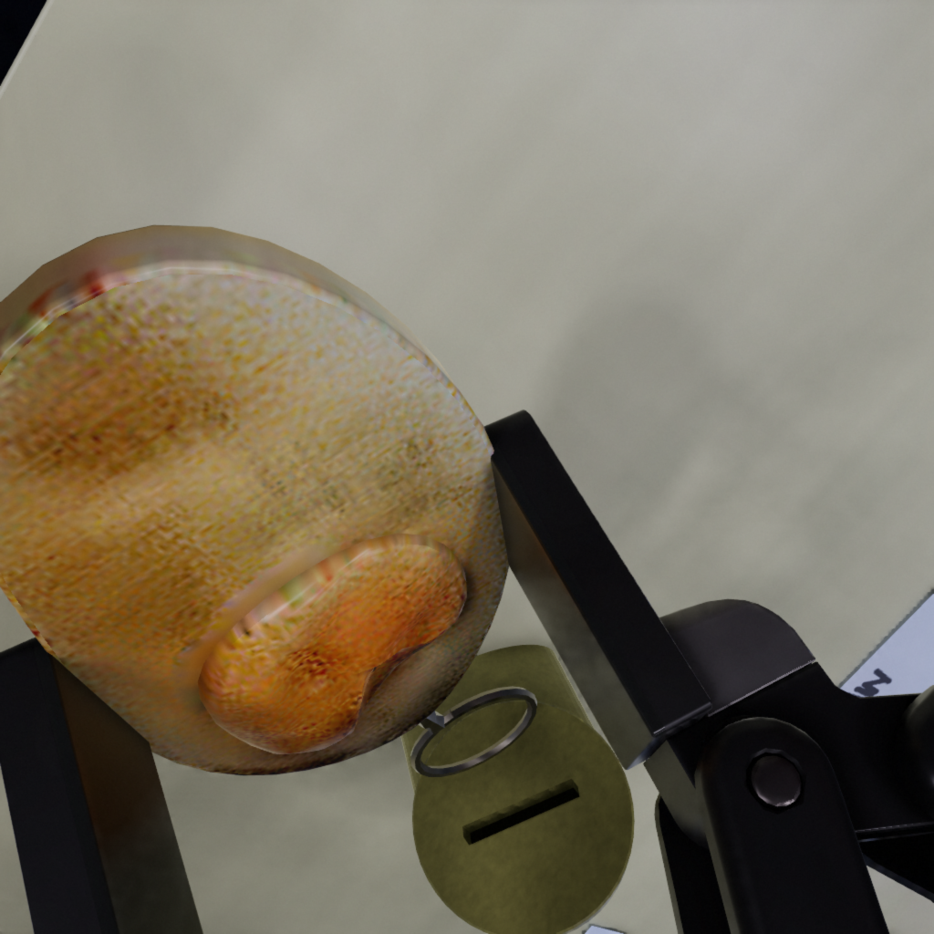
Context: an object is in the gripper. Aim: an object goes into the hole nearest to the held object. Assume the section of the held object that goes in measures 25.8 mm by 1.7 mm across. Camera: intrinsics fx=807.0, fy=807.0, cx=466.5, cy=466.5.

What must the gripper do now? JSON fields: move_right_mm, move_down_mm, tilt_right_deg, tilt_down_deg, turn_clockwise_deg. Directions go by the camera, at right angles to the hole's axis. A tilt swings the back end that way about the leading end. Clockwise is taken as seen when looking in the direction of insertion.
{"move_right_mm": 3.3, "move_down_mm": 5.9, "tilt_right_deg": 4, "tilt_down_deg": 7, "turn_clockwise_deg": 6}
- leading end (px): [488, 756]
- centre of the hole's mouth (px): [520, 811]
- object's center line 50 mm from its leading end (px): [425, 645]
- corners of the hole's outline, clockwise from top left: [460, 827], [573, 777], [581, 795], [466, 846]
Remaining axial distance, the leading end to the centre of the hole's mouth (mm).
Unclear when looking along the axis: roughly 22 to 43 mm. A side view would help.
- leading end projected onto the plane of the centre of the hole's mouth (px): [505, 784]
